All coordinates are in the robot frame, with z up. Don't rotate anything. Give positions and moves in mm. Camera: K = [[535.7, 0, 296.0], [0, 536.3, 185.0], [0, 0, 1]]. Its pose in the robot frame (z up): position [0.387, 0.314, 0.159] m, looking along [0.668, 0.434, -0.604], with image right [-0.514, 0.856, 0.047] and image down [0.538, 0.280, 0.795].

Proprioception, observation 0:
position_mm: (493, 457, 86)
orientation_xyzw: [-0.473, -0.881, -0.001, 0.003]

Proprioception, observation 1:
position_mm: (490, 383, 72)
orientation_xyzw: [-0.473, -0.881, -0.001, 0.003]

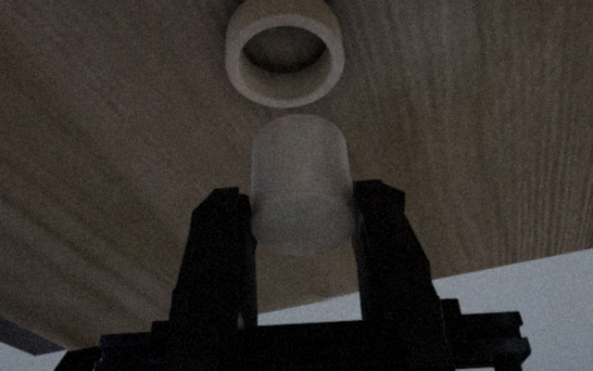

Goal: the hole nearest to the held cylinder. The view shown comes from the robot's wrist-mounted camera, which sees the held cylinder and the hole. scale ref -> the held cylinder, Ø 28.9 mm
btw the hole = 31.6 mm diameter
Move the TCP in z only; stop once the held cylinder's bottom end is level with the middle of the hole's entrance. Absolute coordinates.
(490, 383, 37)
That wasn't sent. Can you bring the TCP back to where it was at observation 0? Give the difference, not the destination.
(3, 74, 14)
